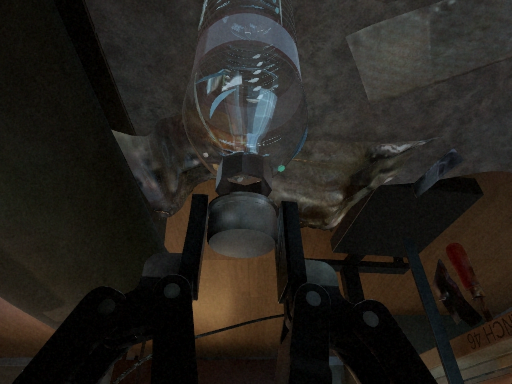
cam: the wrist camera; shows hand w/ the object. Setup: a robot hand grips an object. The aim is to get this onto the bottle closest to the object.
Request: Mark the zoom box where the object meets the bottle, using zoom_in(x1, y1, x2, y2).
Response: zoom_in(200, 160, 310, 270)
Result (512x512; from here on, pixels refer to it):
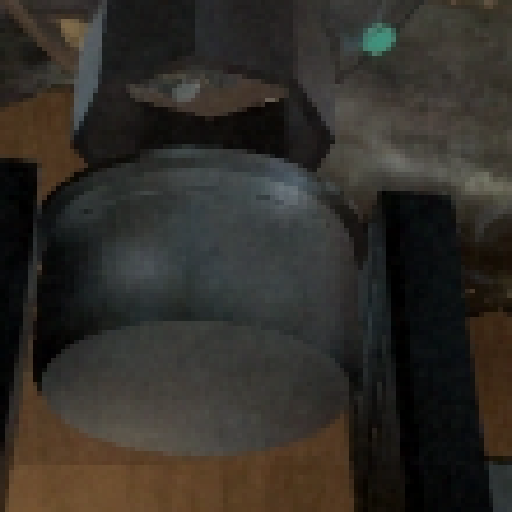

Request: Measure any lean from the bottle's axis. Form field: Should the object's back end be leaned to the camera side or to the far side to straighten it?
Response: The back end should be leaned 4° to the camera side.

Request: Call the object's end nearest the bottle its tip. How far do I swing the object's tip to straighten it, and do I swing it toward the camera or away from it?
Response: 4°, away from the camera

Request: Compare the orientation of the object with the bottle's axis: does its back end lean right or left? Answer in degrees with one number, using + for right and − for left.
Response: 0

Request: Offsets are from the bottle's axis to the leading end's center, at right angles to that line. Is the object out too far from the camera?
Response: Yes

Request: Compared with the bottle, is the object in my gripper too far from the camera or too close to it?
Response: It's too far from the camera.

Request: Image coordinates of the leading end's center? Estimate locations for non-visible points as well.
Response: [201, 238]

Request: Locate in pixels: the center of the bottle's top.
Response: [203, 142]

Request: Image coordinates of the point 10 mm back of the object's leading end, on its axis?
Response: [198, 335]

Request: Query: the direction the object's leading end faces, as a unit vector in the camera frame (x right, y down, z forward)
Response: [0.01, -0.83, 0.56]

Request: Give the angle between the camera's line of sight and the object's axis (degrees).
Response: 59

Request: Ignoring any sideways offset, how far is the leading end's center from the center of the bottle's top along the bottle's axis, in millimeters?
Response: 8 mm

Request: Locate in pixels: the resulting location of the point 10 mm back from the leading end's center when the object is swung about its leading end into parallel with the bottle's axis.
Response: [198, 331]

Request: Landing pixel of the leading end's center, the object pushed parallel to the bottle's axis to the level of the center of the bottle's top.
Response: [202, 171]
